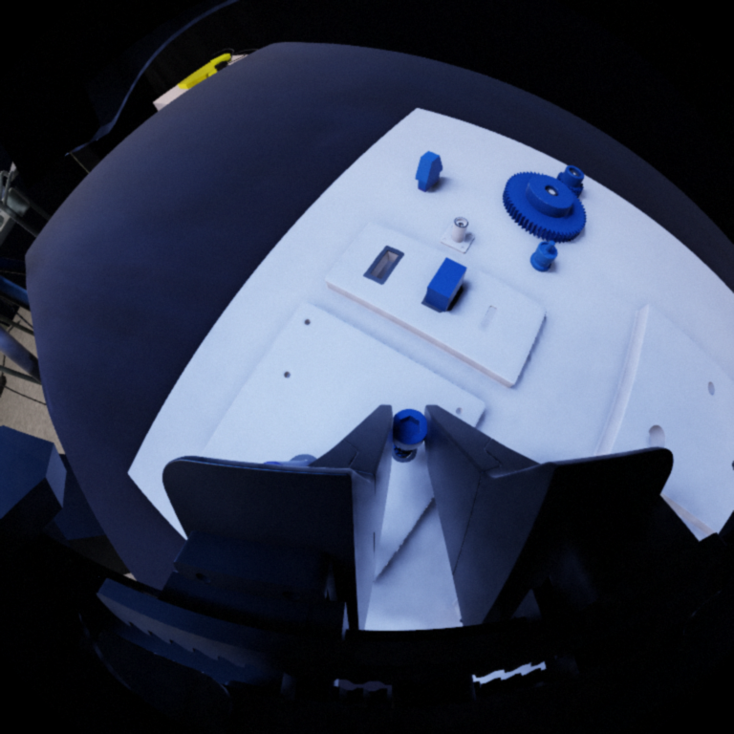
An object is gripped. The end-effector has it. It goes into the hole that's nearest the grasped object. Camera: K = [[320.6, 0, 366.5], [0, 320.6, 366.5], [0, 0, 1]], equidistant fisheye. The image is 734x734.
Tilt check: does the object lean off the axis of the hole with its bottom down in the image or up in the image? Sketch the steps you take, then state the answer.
Bottom at [403, 447]
20 mm back along its center line: [407, 433]
If it were straight, that would be at [403, 446]
The difference has a component of 12.7 px up in the image
At about 2.85 px/mm, that's 12.7 / 2.85 = 4.5 mm
Its back end leans asin(4.5 / 20) = 13° that way, so its bottom points down in the image
=> Down

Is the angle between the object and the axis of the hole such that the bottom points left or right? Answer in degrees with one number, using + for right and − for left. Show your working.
Bottom at [403, 447]
20 mm back along its center line: [407, 433]
If it were straight, that would be at [403, 446]
The difference has a component of 3.9 px right
At about 2.87 px/mm, that's 3.9 / 2.87 = 1.4 mm
Its back end leans asin(1.4 / 20) = 4° that way, so its bottom points left
=> -4

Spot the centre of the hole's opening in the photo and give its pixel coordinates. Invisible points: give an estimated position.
[403, 448]

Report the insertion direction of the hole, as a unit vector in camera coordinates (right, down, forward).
[0.10, 0.27, 0.96]

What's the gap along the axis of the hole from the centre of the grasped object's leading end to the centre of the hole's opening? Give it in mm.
Hard to tell when looking along the axis: probably 10 to 26 mm. A look from the side would help.

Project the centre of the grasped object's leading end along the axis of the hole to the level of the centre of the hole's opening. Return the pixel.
[402, 448]
